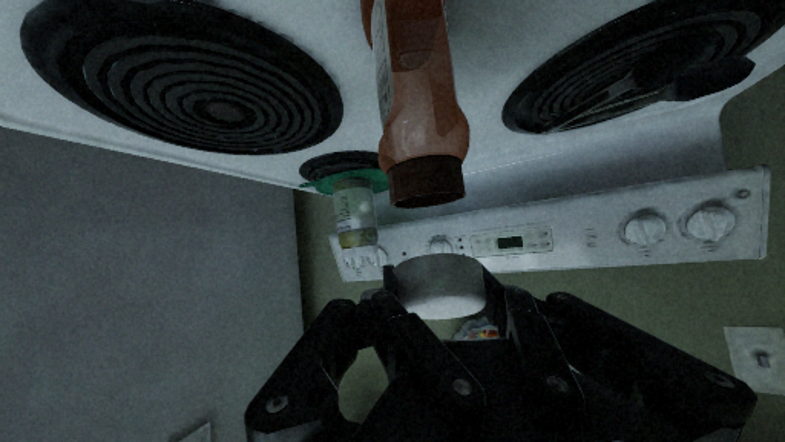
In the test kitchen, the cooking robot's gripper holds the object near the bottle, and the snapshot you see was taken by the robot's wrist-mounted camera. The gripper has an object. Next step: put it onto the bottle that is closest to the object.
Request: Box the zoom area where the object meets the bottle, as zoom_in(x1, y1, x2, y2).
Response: zoom_in(350, 160, 550, 360)
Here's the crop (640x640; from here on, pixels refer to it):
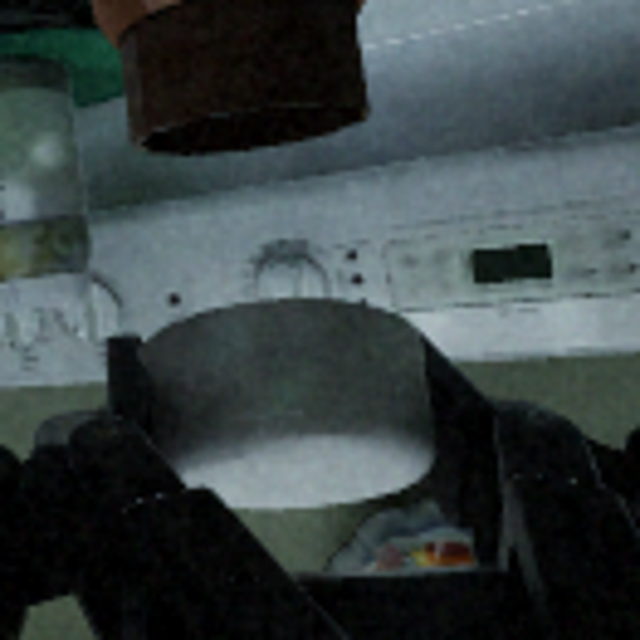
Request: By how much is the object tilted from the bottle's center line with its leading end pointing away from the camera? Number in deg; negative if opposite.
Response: +26
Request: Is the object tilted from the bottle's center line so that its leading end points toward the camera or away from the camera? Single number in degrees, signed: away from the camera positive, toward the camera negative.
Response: +26
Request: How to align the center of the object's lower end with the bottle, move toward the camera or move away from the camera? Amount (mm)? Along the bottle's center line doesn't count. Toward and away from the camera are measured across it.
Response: Hard to tell from this view: probably between 9.0 mm toward and 15.0 mm away. A closer look or another angle would help.
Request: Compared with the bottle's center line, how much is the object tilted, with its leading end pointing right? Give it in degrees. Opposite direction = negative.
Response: 0
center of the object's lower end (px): (274, 355)
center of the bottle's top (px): (250, 133)
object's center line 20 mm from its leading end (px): (287, 461)
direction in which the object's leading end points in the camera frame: [-0.02, -0.84, 0.53]
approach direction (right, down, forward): [-0.11, -0.99, 0.11]
